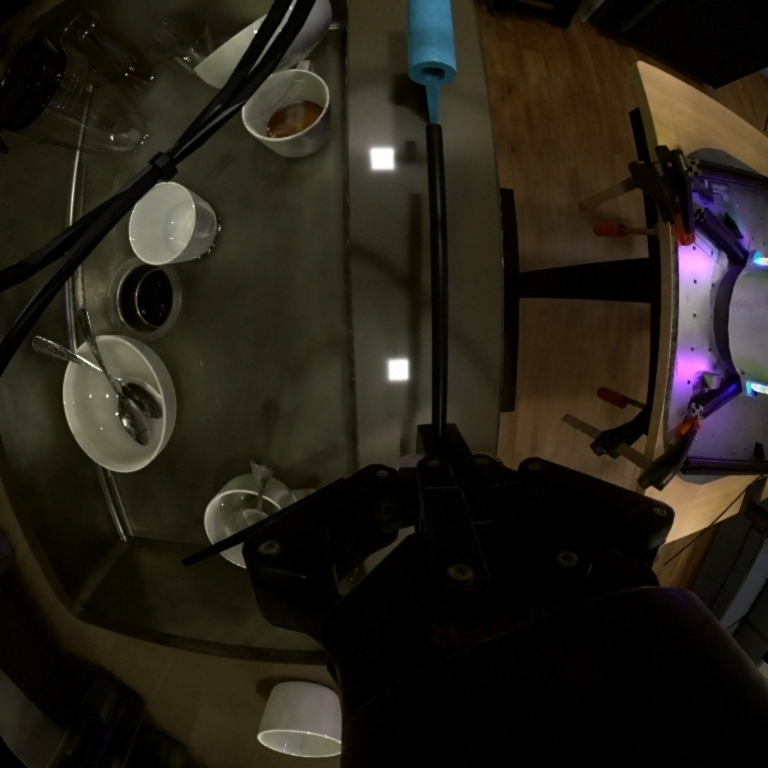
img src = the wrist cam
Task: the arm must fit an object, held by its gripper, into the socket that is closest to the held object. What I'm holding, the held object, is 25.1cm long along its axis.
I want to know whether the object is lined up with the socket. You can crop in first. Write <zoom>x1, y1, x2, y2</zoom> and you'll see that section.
<zoom>350, 40, 500, 190</zoom>
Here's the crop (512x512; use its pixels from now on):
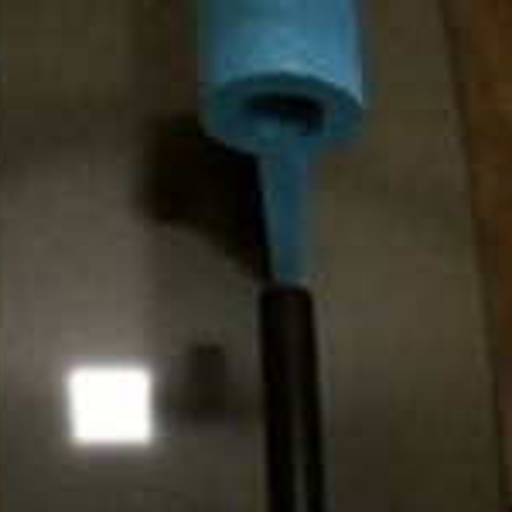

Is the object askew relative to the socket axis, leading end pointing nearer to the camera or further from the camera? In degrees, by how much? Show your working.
Leading end at (285, 294)
30 mm back along its center line: (295, 473)
If it were straight, that would be at (288, 482)
The difference has a component of 7.2 px nearer to the camera
At about 2.35 px/mm, that's 7.2 / 2.35 = 3.1 mm
Its rear end leans asin(3.1 / 30) = 6° that way, so its leading end points further from the camera
=> 6° further

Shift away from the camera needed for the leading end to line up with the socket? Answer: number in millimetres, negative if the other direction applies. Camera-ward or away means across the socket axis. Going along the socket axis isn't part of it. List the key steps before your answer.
Leading end at (285, 294), socket at (280, 116)
Gap along the axis ≈ 26.2 mm
Pushed straight in, it lands at (280, 152)
Its miss has a component of 35.1 px further from the camera
Scale that way ≈ 3.62 px/mm
Offset = 35.1 / 3.62 = 9.7 mm
=> -9.7

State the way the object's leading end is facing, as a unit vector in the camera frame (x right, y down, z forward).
[-0.01, -0.99, -0.12]

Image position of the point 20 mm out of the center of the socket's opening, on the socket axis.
(284, 226)

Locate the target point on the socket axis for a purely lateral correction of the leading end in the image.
(285, 263)
